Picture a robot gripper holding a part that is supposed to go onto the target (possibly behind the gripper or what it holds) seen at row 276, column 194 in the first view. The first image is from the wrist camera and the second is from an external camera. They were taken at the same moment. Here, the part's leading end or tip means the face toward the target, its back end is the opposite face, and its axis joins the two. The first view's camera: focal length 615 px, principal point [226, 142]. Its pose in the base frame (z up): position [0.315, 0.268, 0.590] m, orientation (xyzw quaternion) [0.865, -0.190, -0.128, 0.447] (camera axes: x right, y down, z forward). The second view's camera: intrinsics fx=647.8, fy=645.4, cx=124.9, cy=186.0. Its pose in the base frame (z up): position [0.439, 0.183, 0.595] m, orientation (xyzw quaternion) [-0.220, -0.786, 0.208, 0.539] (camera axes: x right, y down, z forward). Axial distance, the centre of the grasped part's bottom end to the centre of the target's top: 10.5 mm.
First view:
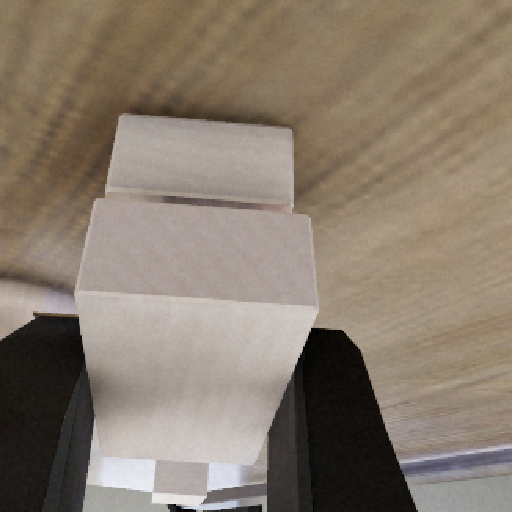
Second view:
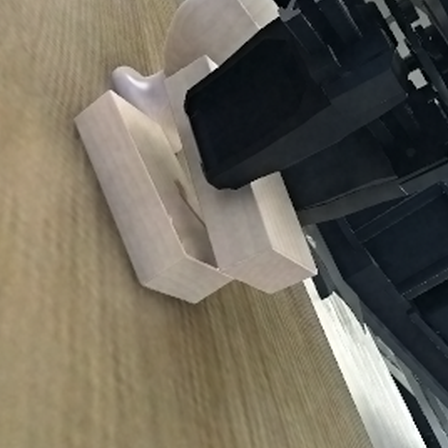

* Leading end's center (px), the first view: [191, 313]
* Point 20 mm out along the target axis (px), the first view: [184, 385]
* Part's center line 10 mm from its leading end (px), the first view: [187, 371]
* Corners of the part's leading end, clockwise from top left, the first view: [94, 195], [311, 212], [254, 388], [112, 379]
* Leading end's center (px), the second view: [214, 185]
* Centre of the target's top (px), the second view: [171, 180]
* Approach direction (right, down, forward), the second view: [-0.76, 0.56, 0.33]
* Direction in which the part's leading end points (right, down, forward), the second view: [-0.79, 0.44, 0.43]
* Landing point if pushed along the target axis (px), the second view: [184, 206]
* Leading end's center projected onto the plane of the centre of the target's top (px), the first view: [196, 255]

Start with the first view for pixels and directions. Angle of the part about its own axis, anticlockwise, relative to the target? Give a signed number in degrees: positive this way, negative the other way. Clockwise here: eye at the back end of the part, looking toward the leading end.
-1

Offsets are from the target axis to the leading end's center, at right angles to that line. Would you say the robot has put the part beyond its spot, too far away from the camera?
No

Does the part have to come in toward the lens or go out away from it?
out

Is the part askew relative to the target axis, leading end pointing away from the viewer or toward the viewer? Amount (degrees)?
9° away

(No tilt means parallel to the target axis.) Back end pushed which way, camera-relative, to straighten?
Away from the camera.

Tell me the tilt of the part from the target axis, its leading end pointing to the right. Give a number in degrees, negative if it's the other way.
-1
